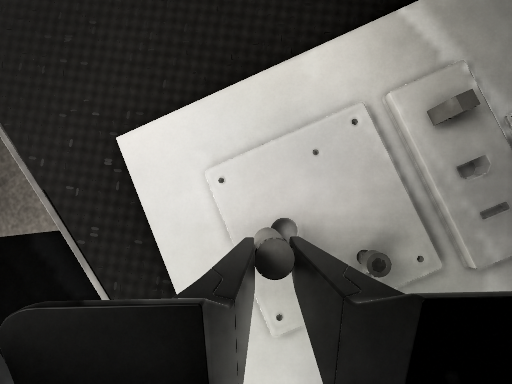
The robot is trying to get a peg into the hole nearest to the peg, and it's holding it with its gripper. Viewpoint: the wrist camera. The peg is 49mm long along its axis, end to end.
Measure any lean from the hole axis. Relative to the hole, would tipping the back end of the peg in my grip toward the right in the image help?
No

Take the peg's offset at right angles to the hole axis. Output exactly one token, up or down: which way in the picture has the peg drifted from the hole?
down

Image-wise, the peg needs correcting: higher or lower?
Higher

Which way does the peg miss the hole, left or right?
left

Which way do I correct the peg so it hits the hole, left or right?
right

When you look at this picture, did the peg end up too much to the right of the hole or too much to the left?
left
